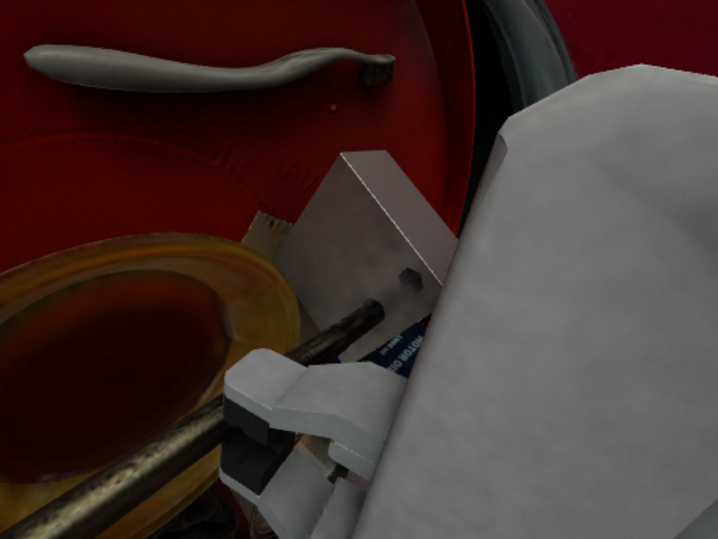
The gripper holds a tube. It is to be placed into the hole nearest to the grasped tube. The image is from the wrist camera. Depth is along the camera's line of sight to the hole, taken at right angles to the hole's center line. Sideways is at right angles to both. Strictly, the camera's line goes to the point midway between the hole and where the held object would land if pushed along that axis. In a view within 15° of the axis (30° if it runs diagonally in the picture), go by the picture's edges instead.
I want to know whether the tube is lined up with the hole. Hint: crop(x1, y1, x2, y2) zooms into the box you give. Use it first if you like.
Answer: crop(290, 260, 440, 410)
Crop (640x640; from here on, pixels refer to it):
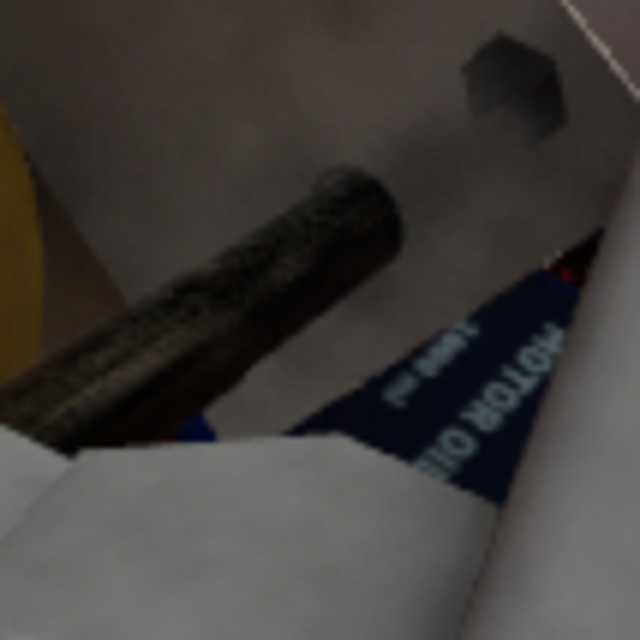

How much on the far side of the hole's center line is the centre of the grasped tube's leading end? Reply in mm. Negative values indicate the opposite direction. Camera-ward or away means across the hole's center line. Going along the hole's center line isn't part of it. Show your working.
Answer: Leading end at (365, 218), hole at (355, 217)
Gap along the axis ≈ 2.7 mm
Pushed straight in, it lands at (379, 209)
Its miss has a component of 24.1 px nearer to the camera
Scale that way ≈ 6.16 px/mm
Offset = 24.1 / 6.16 = 3.9 mm
So: -3.9

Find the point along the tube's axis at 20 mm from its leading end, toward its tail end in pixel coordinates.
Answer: (251, 297)

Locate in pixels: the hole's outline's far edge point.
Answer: (323, 239)

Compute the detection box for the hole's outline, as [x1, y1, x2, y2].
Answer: [311, 164, 402, 269]

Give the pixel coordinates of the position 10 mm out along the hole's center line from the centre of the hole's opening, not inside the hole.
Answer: (303, 252)

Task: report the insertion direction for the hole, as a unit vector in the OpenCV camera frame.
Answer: [0.62, -0.30, 0.72]

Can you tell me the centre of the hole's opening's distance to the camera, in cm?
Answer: 16.4 cm

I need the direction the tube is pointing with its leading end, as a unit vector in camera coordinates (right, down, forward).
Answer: [0.63, -0.32, 0.71]
